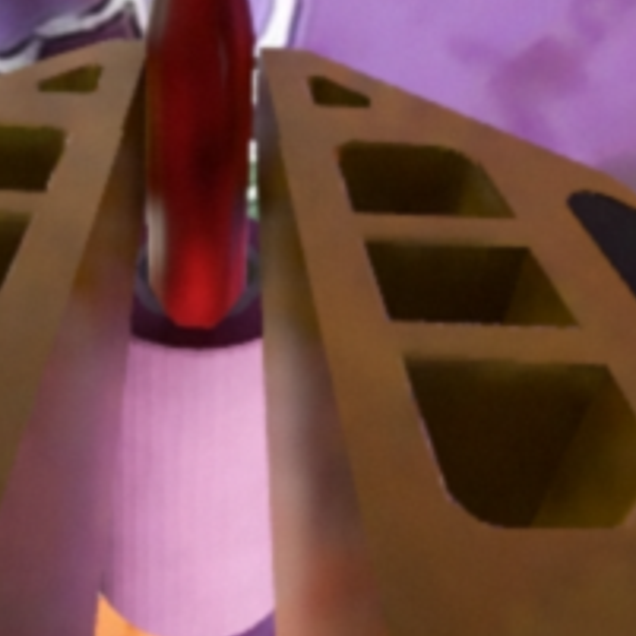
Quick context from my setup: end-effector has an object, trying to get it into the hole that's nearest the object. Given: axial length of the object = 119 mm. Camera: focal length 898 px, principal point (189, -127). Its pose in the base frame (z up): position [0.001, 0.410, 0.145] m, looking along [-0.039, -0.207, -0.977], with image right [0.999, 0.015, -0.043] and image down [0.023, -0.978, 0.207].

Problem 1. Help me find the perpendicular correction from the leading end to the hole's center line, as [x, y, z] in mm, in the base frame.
[-0.3, 0.0, -9.5]
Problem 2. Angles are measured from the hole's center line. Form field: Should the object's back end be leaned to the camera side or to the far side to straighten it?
The back end should be leaned 11° to the far side.
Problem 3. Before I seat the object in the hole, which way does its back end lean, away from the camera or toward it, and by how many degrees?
Toward the camera, by 11 degrees.
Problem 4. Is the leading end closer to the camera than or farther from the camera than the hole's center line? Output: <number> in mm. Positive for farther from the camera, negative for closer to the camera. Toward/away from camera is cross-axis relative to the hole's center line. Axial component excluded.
-9.5
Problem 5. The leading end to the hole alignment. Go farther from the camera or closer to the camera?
farther
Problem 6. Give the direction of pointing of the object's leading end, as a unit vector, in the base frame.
[0.00, -0.98, -0.19]
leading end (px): (196, 302)
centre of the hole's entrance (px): (196, 270)
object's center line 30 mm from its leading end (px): (199, 85)
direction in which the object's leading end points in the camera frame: [-0.01, 0.92, 0.39]
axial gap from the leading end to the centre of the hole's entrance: 2.6 mm
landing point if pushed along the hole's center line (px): (196, 322)
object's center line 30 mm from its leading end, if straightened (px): (201, 56)
